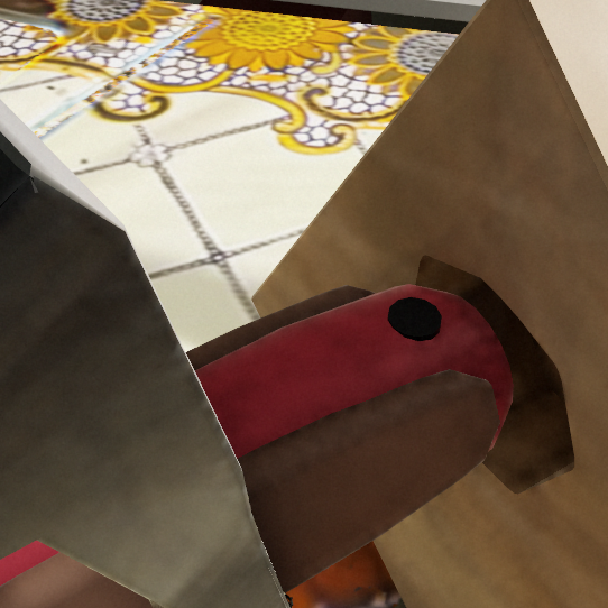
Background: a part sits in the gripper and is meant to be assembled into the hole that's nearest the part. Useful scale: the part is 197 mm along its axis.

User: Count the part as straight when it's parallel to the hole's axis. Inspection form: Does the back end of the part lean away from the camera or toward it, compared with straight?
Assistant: The back end leans 3° toward the camera.
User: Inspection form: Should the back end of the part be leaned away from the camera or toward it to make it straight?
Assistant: The back end should be leaned 3° away from the camera.
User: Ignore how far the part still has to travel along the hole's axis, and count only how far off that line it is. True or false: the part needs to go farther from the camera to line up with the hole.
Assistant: True
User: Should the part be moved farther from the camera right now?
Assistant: Yes
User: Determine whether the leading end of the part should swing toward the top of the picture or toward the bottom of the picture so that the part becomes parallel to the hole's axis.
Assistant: Down
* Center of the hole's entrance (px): (485, 378)
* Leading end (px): (473, 353)
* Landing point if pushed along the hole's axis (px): (480, 350)
